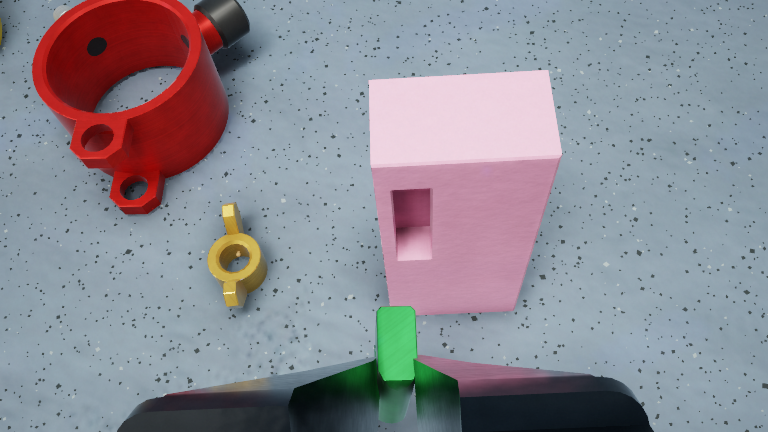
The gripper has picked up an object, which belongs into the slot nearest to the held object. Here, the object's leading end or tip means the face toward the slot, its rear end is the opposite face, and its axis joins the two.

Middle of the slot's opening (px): [413, 228]
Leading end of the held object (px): [392, 334]
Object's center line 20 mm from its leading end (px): [394, 405]
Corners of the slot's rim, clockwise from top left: [390, 190], [432, 188], [432, 259], [396, 260]
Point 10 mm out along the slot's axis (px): [414, 257]
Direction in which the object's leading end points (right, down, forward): [-0.03, -0.89, 0.46]
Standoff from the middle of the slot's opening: 34.6 mm
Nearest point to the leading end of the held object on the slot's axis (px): [418, 336]
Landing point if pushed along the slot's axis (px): [388, 225]

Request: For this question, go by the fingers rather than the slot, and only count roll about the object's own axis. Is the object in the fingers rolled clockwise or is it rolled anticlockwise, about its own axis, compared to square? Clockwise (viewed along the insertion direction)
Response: Clockwise

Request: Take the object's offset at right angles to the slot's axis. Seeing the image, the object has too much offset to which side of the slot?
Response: The left

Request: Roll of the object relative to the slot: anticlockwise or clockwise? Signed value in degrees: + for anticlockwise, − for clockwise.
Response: -5

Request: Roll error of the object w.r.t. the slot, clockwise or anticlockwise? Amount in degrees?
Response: Clockwise, 5°

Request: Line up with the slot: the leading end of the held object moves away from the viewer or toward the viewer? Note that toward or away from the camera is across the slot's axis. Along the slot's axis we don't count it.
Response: Away

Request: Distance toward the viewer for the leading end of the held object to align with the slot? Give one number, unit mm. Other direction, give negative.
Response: -2.8
